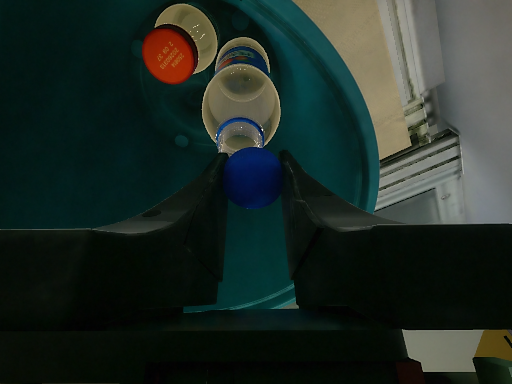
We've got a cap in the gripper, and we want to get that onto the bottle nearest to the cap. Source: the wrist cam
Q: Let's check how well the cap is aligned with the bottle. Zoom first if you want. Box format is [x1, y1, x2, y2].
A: [180, 100, 300, 220]
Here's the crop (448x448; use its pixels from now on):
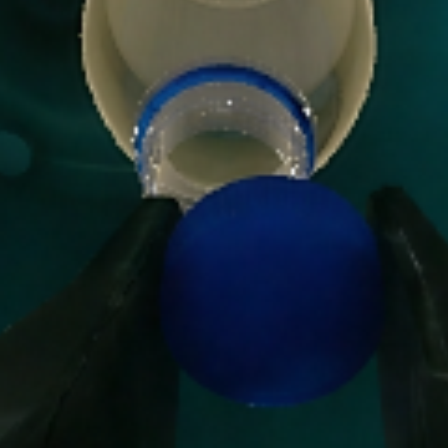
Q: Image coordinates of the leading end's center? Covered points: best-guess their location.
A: (272, 273)
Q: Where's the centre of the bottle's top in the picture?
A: (223, 192)
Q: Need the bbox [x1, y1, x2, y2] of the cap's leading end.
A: [164, 174, 380, 361]
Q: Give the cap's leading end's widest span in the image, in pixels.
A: 216
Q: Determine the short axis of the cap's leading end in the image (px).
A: 186
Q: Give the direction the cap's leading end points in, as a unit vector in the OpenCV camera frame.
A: [-0.02, -0.57, 0.82]
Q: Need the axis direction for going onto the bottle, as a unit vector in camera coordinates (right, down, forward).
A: [-0.03, -0.62, 0.78]
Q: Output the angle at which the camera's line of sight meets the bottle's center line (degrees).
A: 30
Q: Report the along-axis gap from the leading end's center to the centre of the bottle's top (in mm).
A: 23.2
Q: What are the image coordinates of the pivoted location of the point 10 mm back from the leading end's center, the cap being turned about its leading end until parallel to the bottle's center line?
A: (274, 316)
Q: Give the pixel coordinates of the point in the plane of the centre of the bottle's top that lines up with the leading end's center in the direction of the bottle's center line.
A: (269, 191)
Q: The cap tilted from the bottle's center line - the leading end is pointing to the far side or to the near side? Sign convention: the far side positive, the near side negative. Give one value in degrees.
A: 4
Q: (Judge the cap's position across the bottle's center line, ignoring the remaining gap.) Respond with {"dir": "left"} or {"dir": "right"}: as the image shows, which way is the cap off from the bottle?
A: {"dir": "right"}
